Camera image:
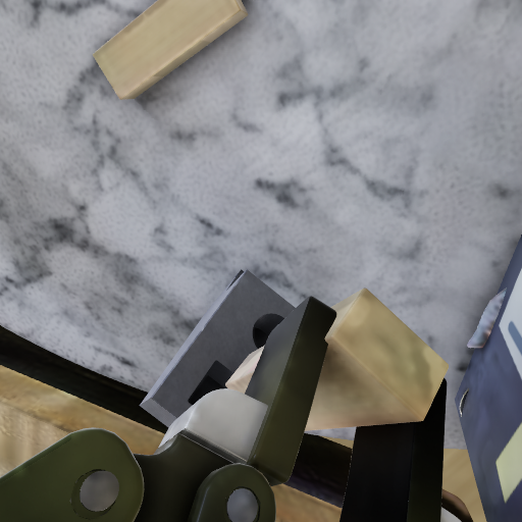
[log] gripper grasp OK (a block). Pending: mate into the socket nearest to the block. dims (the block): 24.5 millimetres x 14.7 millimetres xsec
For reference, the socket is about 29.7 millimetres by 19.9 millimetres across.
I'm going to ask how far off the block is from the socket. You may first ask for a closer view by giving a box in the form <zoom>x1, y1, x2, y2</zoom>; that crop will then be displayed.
<zoom>150, 222, 450, 522</zoom>
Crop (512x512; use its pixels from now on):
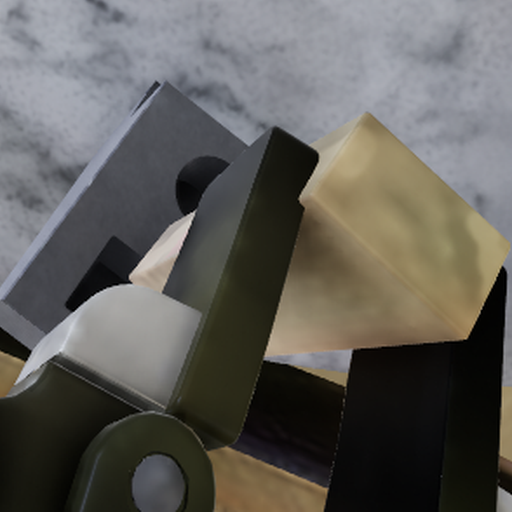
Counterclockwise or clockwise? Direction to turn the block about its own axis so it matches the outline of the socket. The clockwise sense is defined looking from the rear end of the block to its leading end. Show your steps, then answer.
Across its leading end, its midline runs from (149, 250) to (237, 332)
Matched to the socket, that would run from (145, 255) to (240, 327)
So it's rolled about 5° clockwise
So: counterclockwise
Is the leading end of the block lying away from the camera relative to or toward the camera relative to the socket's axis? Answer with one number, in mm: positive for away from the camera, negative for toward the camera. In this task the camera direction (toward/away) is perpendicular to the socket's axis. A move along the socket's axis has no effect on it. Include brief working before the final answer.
Leading end at (193, 291), socket at (139, 307)
Gap along the axis ≈ 27.1 mm
Pushed straight in, it lands at (150, 304)
Its miss has a component of 11.9 px away from the camera
Scale that way ≈ 4.08 px/mm
Offset = 11.9 / 4.08 = 2.9 mm
So: 2.9
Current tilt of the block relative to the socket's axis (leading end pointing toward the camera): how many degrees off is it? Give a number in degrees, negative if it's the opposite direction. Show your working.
Leading end at (193, 291)
50 mm back along its center line: (315, 252)
If it were straight, that would be at (319, 252)
The difference has a component of 4.0 px toward the camera
At about 5.83 px/mm, that's 4.0 / 5.83 = 0.7 mm
Its rear end leans asin(0.7 / 50) = 1° that way, so its leading end points away from the camera
So: -1
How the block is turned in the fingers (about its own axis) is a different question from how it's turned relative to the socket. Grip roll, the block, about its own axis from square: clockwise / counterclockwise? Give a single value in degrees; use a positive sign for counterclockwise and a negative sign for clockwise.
-12
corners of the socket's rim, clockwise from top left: (113, 234), (209, 309), (166, 384), (63, 305)
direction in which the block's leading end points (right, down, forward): [-0.35, 0.37, 0.86]
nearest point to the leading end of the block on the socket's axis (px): (180, 294)
